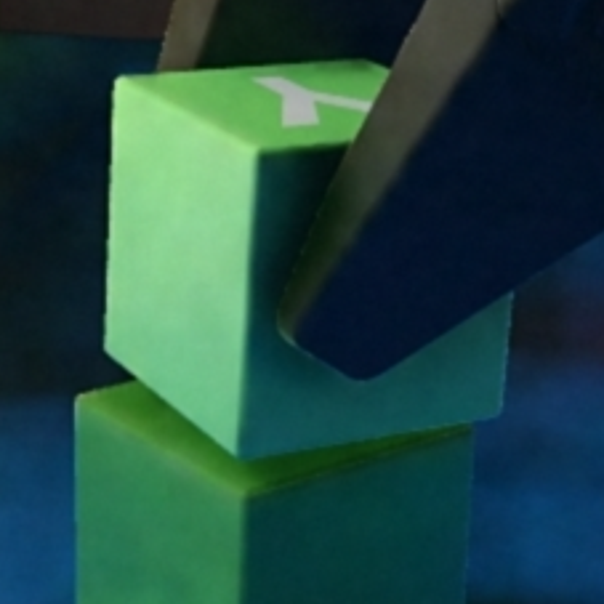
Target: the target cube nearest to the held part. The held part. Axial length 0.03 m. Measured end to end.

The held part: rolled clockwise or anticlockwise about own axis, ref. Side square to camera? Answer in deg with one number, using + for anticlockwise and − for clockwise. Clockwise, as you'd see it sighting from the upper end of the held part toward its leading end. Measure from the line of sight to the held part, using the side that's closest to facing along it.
31
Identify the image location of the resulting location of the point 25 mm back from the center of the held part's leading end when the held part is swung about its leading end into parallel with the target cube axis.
(304, 147)
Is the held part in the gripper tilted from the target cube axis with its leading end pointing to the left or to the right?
Left
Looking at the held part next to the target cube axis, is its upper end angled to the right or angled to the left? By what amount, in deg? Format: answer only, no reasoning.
Right, 2°
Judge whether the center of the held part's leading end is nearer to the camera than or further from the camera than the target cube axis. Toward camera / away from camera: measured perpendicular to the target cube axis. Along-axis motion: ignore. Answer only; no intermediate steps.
Nearer
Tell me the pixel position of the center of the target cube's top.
(272, 407)
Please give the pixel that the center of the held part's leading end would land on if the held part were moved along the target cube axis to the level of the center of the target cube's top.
(296, 416)
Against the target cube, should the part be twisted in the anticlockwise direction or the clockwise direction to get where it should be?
anticlockwise
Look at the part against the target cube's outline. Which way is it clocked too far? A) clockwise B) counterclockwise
A
